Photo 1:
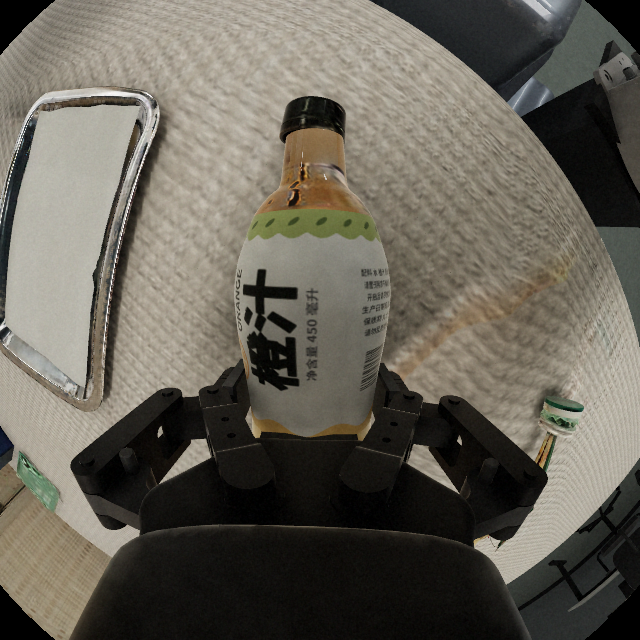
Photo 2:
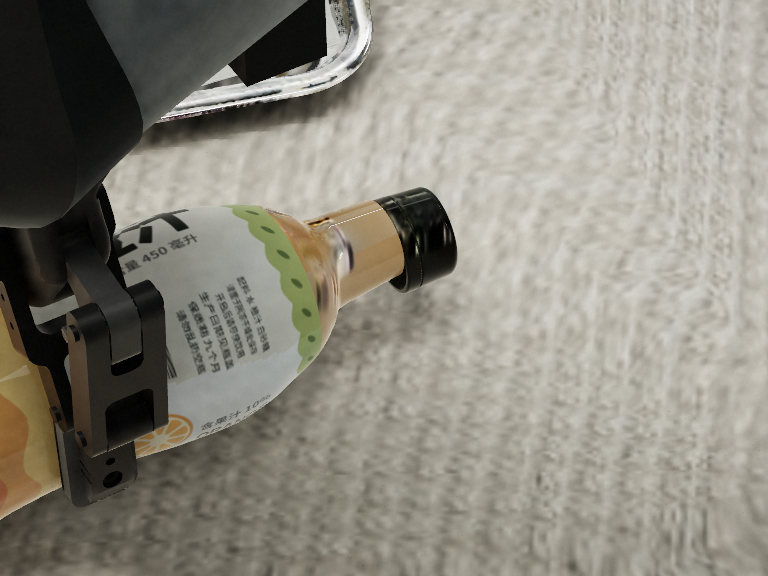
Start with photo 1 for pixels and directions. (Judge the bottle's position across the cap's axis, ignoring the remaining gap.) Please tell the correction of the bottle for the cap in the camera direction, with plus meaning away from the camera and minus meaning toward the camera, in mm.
+7.1 mm
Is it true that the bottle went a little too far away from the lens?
No
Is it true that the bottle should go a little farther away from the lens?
Yes
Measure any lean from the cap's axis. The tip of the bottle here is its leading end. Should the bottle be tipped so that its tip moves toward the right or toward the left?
Its tip should move toward the right.
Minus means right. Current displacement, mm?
-1.3 mm
